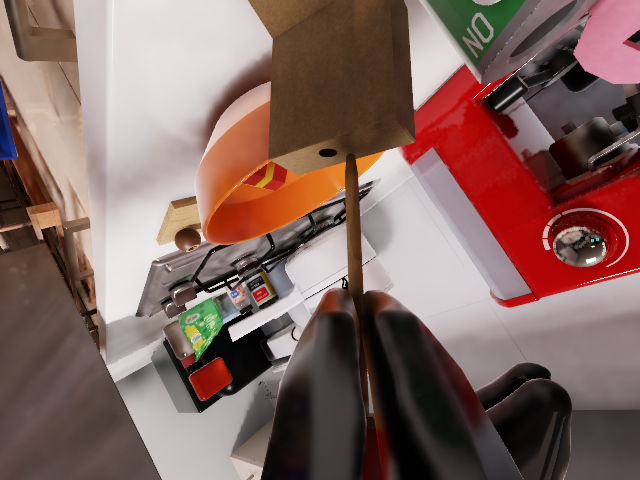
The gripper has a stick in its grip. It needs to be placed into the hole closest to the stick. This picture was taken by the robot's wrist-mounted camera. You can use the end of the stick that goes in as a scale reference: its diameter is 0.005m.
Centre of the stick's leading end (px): (350, 154)
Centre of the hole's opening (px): (327, 153)
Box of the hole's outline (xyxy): [318, 148, 337, 157]
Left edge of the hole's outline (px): (318, 153)
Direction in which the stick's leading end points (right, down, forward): [-0.01, -0.96, 0.27]
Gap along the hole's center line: 1.1 mm
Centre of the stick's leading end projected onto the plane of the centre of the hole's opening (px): (350, 151)
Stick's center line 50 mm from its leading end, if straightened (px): (353, 288)
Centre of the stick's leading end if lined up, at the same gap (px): (327, 155)
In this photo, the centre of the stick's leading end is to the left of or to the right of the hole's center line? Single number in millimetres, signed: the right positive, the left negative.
+8.6
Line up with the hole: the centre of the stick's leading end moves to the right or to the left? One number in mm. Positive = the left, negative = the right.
+8.6
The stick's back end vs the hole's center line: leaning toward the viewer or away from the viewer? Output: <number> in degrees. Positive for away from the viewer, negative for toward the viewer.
-4
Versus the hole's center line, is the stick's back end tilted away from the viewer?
No
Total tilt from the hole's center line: 4 degrees
